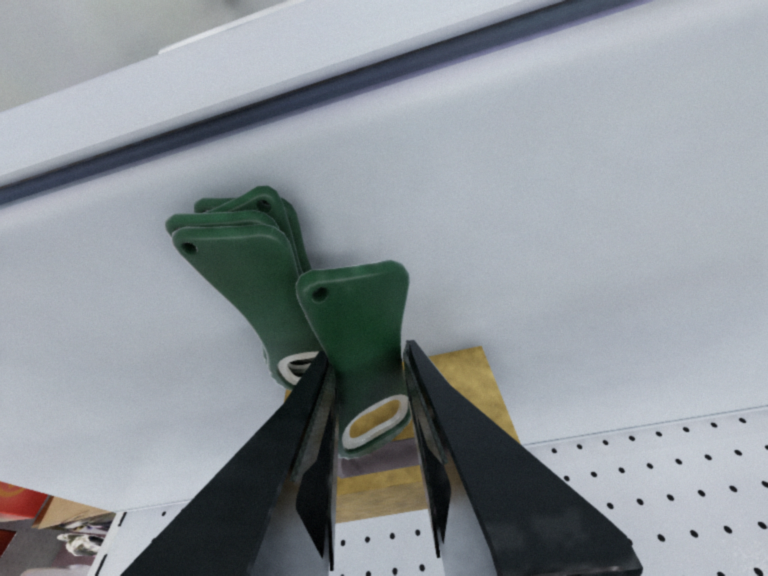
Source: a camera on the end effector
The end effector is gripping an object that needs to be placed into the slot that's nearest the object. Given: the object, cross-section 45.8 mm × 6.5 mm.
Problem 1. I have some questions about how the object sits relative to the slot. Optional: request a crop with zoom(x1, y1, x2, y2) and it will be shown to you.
zoom(130, 130, 490, 490)
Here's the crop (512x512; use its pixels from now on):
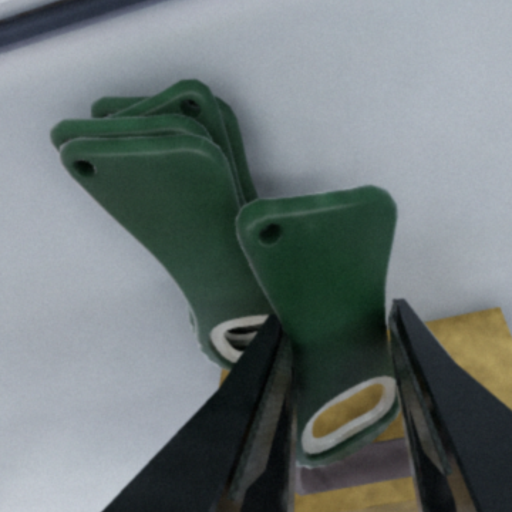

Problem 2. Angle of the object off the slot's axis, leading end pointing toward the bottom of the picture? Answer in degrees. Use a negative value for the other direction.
5

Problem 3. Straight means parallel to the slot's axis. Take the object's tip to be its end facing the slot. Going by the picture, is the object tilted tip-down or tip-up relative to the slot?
tip-down

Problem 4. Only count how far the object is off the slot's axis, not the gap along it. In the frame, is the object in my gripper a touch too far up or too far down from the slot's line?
up

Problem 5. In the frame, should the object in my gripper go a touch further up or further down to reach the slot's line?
down

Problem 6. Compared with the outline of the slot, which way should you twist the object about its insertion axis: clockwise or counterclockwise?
Twist it clockwise.

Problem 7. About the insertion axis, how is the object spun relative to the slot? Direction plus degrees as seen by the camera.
CCW 26°

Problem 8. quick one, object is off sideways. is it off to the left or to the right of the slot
to the left

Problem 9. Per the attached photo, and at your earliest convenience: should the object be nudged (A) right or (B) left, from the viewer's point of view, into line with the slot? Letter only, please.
A

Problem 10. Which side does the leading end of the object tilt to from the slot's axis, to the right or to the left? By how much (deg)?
Left, 9°

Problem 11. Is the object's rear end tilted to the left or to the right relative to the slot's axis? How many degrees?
Right, 9°

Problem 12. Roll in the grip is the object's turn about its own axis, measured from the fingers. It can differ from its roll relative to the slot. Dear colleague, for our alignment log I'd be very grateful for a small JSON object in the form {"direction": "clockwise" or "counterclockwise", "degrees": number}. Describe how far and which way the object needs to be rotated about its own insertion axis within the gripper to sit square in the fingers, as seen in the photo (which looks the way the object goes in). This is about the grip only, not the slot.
{"direction": "clockwise", "degrees": 26}

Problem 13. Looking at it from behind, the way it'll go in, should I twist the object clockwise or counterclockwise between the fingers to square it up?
clockwise
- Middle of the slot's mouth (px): (368, 463)
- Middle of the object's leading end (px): (353, 447)
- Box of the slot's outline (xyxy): [300, 433, 443, 493]
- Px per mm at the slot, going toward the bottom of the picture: 3.0
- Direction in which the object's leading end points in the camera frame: [0.07, 0.79, 0.61]
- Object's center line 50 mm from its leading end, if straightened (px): (310, 379)
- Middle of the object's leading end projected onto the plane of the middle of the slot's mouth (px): (359, 455)
